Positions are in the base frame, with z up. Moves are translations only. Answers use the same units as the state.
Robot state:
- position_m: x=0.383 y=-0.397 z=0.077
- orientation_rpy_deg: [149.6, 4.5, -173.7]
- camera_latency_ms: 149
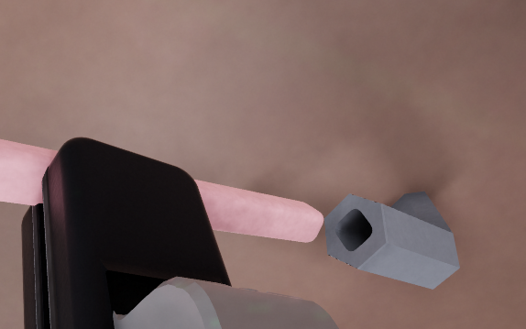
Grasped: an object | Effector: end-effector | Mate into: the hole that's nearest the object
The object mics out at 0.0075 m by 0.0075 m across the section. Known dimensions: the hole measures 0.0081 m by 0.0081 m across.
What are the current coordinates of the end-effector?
x=0.383 y=-0.397 z=0.077

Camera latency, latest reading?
149 ms
